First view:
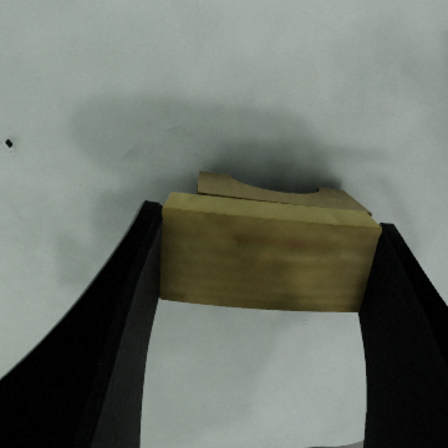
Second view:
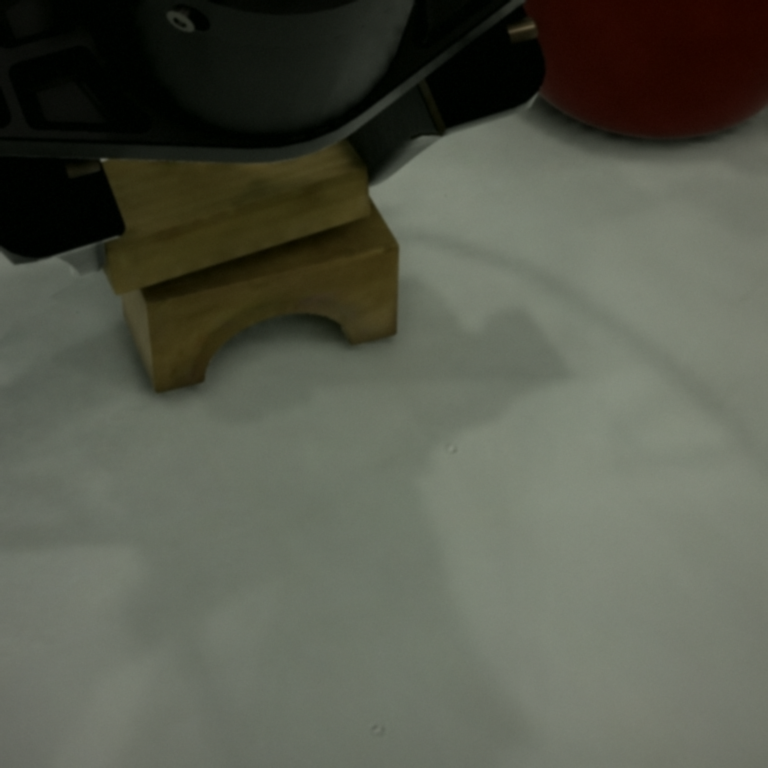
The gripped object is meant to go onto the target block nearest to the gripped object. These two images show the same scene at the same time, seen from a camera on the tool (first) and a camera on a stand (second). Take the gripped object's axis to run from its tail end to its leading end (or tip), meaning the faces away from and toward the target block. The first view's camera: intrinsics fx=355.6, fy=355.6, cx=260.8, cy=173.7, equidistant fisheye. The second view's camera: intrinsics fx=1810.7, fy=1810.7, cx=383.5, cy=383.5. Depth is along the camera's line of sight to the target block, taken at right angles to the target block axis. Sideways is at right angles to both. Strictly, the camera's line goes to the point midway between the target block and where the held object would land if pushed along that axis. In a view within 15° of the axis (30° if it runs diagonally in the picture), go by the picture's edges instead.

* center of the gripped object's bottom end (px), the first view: [265, 245]
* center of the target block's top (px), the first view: [282, 245]
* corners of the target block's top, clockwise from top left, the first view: [196, 190], [373, 212], [352, 286], [186, 275]
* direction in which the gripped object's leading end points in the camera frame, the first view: [-0.08, -0.24, 0.97]
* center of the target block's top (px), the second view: [255, 234]
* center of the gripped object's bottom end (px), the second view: [224, 218]
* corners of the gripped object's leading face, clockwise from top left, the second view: [77, 220], [323, 145], [371, 216], [115, 297]
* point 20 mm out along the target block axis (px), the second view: [252, 164]
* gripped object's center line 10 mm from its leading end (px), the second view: [219, 183]
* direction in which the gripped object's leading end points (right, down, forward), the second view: [0.05, 0.70, 0.71]
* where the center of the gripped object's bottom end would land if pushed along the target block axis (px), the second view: [225, 236]
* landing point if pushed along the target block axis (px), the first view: [263, 238]
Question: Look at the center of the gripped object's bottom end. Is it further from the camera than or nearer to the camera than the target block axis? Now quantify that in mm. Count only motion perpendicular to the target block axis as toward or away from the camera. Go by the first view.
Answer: nearer, 4.9 mm
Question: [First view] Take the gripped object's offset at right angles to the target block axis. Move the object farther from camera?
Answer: Yes
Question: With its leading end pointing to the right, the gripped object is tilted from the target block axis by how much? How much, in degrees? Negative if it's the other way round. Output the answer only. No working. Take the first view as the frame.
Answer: 3.5
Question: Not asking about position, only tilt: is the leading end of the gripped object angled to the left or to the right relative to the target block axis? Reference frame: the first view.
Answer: right
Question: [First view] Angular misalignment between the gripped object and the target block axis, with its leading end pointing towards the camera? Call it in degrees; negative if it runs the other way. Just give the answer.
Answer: -2.0
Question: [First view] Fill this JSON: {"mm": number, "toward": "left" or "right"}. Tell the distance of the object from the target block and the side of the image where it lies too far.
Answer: {"mm": 4.9, "toward": "left"}
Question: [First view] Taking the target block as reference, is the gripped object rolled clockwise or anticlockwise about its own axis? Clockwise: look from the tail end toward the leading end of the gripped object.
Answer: anticlockwise
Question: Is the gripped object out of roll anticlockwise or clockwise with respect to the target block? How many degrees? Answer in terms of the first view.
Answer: anticlockwise, 2.5°
